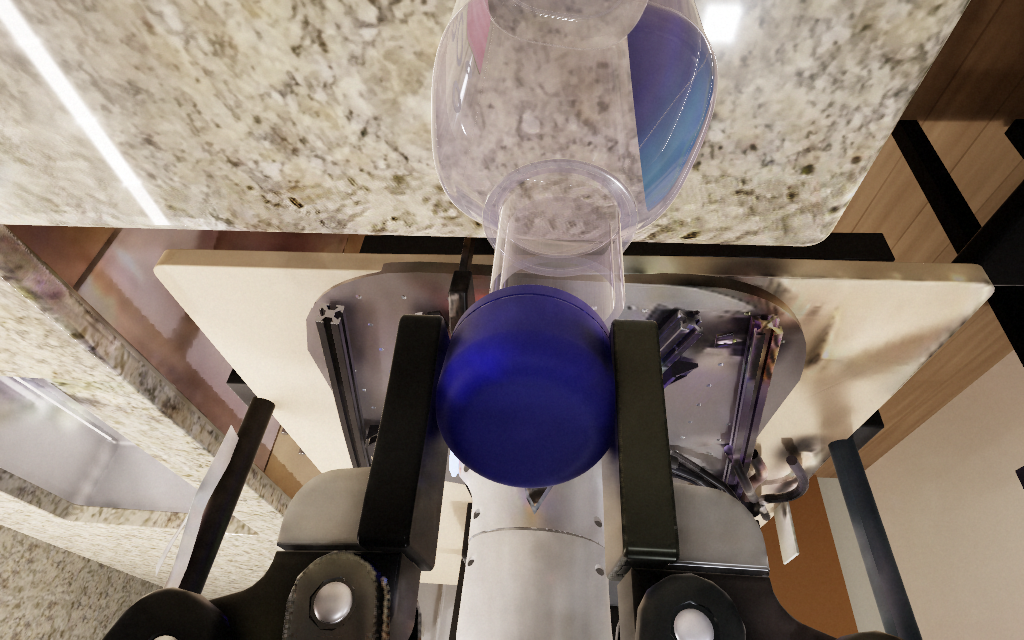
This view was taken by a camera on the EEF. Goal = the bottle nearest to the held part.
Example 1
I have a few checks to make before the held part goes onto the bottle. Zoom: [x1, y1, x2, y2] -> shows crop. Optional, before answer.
[400, 150, 730, 480]
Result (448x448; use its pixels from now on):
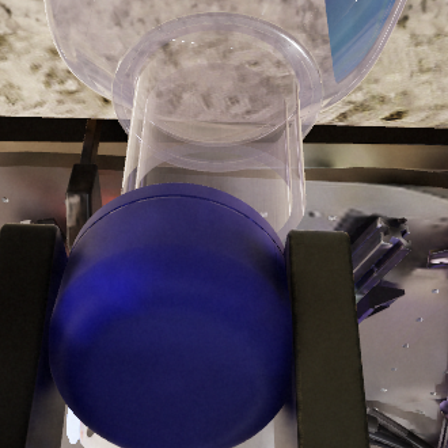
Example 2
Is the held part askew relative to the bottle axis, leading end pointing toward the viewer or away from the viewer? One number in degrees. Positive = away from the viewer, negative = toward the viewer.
26
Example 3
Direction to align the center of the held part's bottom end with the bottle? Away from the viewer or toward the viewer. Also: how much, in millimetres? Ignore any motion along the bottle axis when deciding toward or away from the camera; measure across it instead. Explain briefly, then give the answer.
Leading end at (178, 283), bottle at (212, 205)
Gap along the axis ≈ 9.0 mm
Pushed straight on, it lands at (181, 231)
Its miss has a component of 26.6 px away from the viewer
Scale that way ≈ 4.36 px/mm
Offset = 26.6 / 4.36 = 6.1 mm
=> toward, 6.1 mm
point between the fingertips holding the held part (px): (177, 264)
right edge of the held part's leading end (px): (290, 289)
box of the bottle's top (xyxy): [121, 141, 307, 258]
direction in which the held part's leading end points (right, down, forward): [0.08, -0.46, 0.88]
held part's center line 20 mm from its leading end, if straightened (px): (169, 423)
